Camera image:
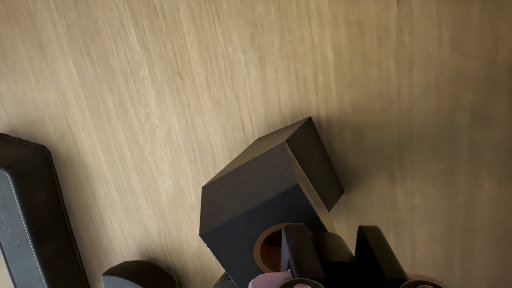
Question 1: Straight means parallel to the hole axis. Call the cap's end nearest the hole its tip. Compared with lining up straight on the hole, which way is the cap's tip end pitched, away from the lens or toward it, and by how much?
Away from the lens, 7°

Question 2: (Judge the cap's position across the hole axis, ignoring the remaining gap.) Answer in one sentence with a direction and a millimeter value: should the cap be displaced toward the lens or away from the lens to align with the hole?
It should be displaced 1 mm away from the lens.

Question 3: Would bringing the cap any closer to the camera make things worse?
Yes

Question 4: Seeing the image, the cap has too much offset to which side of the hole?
The right

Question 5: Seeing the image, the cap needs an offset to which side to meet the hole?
The left

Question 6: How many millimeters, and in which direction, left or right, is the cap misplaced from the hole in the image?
12 mm, right
